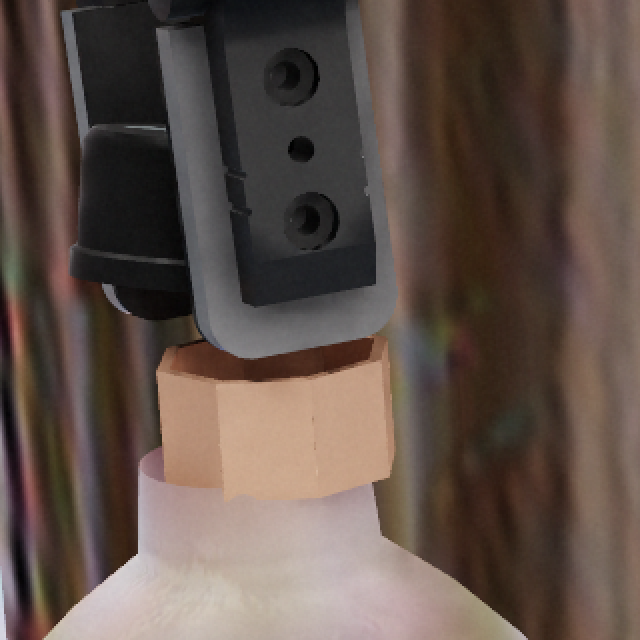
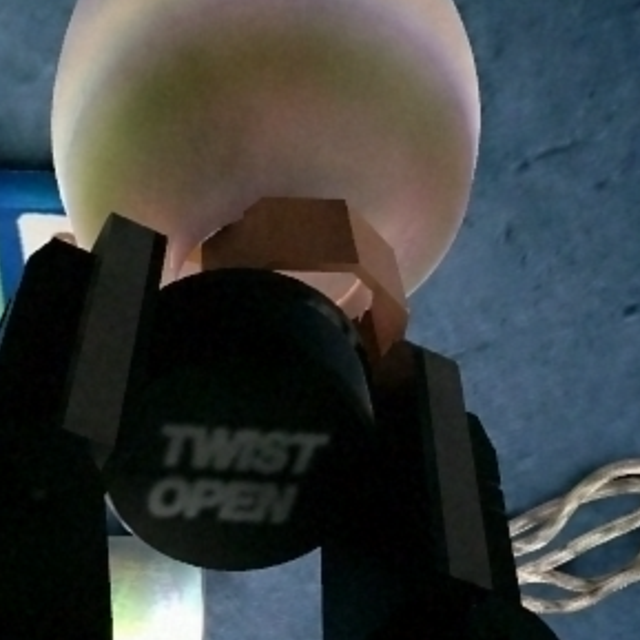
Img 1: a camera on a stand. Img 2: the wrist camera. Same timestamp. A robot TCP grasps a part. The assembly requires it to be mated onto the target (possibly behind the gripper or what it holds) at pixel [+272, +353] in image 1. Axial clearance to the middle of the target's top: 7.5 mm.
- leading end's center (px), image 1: (210, 281)
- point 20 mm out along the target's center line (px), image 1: (260, 182)
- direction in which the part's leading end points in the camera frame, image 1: [-0.05, 1.00, 0.08]
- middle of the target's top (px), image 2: (303, 344)
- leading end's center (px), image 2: (235, 389)
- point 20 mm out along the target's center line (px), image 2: (320, 458)
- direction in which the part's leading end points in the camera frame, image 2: [-0.02, -0.55, 0.83]
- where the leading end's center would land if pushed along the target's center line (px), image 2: (231, 349)
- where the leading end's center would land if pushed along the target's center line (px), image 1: (215, 344)
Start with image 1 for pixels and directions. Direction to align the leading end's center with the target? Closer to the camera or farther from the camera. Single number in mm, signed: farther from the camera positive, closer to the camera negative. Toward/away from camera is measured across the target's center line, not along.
-6
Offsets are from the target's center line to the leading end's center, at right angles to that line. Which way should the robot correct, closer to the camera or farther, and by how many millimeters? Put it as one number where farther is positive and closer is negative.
-6 mm
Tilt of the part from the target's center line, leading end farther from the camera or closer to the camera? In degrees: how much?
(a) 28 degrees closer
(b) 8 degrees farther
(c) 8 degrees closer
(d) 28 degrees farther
c
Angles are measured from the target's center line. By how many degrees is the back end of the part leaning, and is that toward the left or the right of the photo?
7°, toward the right.
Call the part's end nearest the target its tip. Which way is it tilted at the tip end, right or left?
left
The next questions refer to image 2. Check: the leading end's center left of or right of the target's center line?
left
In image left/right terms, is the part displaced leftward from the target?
Yes
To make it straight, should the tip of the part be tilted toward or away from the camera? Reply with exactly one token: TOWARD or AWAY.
TOWARD
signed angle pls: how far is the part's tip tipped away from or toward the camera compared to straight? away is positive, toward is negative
+11°
